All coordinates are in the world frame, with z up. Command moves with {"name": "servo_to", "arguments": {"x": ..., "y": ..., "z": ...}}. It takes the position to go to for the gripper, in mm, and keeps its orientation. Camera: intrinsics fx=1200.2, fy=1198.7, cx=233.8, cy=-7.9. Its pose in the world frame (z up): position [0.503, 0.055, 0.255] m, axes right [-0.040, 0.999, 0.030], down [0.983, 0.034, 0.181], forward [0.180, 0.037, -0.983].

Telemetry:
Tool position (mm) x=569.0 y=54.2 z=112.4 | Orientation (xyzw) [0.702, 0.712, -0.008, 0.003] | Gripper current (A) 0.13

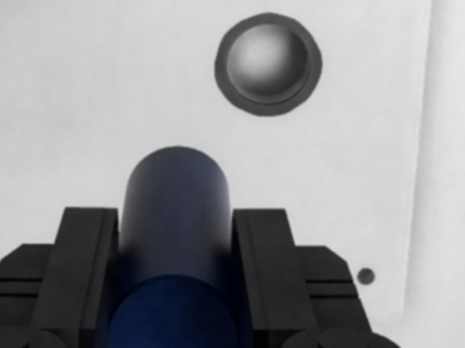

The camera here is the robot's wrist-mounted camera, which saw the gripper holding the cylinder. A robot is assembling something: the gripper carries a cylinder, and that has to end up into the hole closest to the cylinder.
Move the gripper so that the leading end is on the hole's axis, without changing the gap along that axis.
{"name": "servo_to", "arguments": {"x": 562.0, "y": 71.7, "z": 112.4}}
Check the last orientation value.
[0.702, 0.712, -0.008, 0.003]
